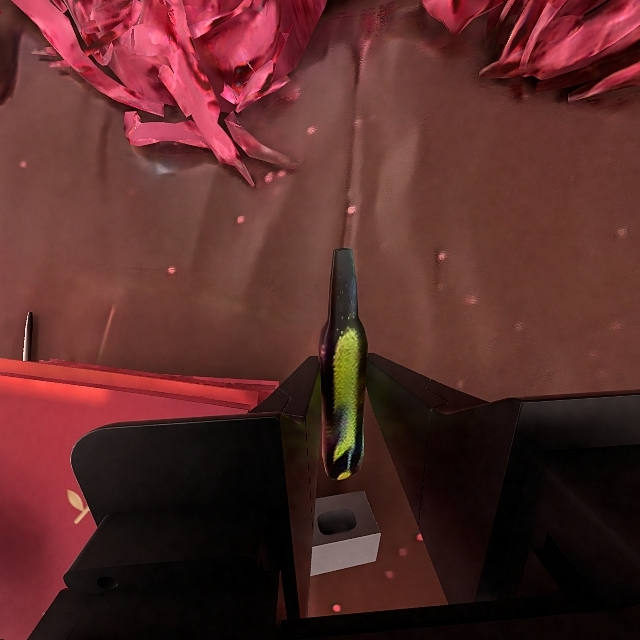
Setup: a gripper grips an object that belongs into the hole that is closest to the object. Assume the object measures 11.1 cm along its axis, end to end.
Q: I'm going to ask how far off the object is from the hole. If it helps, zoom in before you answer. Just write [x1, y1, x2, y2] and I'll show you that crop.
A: [200, 340, 490, 630]
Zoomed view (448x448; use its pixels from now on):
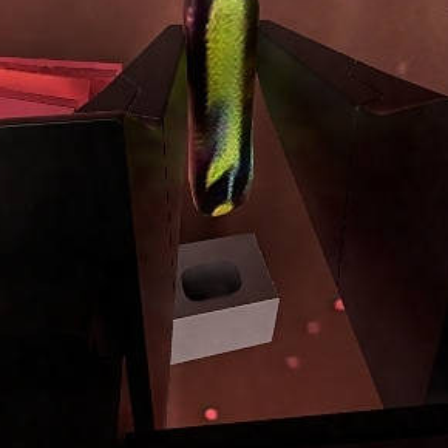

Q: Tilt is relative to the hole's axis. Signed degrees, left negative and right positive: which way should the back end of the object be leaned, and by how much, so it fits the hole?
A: +4°

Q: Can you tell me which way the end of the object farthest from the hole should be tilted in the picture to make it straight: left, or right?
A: Right

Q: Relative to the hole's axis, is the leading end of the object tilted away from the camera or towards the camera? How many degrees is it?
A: 7° away

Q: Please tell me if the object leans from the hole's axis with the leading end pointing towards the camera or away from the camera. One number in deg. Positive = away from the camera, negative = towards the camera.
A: 7

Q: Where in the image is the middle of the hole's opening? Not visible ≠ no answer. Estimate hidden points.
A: (211, 279)

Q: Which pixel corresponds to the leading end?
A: (220, 208)

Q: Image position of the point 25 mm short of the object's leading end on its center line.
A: (220, 153)

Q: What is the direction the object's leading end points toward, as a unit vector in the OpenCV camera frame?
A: [0.03, 0.90, 0.43]

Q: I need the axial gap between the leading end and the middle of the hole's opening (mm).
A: 34

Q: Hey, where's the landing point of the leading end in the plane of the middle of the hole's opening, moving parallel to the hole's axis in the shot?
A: (212, 280)
